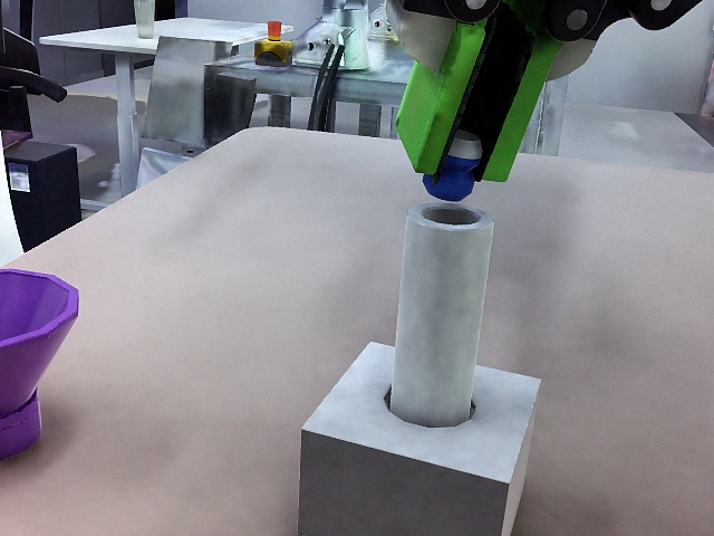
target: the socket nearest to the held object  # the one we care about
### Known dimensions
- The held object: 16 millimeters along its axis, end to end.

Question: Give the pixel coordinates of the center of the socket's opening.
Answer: (450,215)
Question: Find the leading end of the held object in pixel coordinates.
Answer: (444,194)
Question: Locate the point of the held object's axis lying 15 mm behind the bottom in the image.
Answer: (459,138)
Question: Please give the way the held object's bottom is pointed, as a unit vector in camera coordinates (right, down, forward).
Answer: [-0.20, 0.88, 0.42]
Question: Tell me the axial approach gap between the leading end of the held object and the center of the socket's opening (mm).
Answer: 4.0 mm
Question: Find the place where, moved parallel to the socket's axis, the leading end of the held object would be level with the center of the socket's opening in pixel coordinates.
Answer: (443,209)
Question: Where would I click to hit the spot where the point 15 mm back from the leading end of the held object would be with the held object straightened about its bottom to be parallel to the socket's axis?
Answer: (450,136)
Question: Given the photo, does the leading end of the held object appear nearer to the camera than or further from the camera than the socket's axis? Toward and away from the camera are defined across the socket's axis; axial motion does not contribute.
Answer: further
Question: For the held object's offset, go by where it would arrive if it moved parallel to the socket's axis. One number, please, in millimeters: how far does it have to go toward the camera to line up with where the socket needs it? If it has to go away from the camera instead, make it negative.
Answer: +4.8 mm
